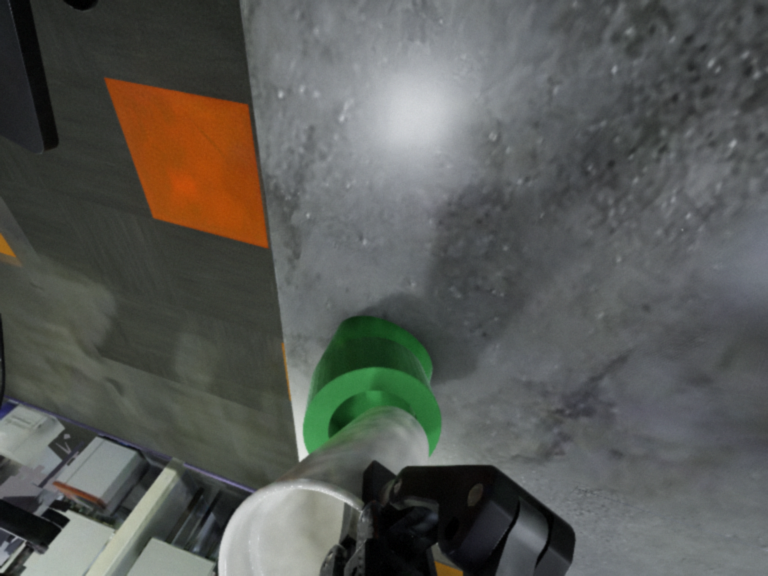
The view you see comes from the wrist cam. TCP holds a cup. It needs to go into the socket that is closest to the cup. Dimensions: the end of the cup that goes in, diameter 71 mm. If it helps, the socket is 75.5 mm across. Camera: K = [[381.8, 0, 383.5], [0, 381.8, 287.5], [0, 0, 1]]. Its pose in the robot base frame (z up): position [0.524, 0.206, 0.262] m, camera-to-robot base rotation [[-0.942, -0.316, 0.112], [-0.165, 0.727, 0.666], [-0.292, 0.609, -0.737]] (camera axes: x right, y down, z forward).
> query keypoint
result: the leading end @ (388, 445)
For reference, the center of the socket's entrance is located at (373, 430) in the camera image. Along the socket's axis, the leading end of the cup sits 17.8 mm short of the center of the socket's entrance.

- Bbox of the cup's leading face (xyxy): [350, 404, 428, 485]
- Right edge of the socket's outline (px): (417, 423)
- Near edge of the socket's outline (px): (367, 391)
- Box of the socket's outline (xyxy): [328, 390, 417, 467]
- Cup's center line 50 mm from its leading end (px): (371, 475)
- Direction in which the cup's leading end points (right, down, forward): [0.24, -0.01, 0.97]
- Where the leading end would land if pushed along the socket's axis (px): (386, 431)

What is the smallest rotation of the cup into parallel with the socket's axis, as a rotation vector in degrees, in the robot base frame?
[-9, -19, -13]

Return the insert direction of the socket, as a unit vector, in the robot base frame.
[0.29, 0.45, -0.85]

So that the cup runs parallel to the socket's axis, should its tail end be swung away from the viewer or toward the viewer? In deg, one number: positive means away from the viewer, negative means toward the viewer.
+18

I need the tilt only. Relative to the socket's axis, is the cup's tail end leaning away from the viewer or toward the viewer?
Toward

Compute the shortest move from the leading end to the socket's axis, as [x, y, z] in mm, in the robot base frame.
[10.4, 0.0, 3.5]

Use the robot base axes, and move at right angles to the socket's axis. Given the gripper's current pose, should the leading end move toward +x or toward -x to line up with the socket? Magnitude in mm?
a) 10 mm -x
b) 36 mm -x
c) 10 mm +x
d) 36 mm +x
c

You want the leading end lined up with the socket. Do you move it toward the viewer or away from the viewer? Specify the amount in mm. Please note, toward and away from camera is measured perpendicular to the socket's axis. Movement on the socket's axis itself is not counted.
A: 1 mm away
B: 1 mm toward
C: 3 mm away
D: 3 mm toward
D

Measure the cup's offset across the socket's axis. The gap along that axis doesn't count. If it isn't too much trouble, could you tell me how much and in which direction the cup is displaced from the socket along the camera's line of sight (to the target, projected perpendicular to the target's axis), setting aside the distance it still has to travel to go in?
3 mm away from the camera
